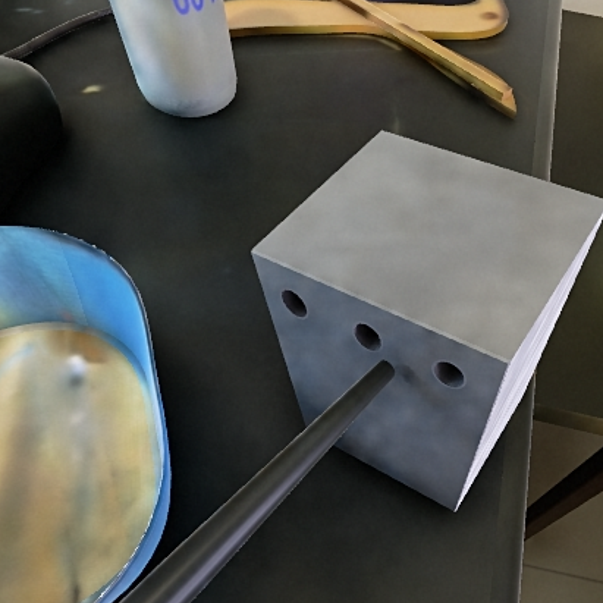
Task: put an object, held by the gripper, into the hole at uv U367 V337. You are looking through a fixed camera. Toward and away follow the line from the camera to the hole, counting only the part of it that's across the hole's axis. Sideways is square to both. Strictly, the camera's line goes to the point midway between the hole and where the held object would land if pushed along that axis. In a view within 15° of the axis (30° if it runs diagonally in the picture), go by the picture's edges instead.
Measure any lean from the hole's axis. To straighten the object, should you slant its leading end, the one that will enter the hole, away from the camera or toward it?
toward
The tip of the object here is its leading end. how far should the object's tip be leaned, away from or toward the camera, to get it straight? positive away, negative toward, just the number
-4°
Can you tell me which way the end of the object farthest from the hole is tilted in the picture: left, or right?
Left
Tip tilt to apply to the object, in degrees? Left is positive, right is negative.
+6°
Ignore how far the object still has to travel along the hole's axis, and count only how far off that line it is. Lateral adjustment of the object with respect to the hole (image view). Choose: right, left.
Left
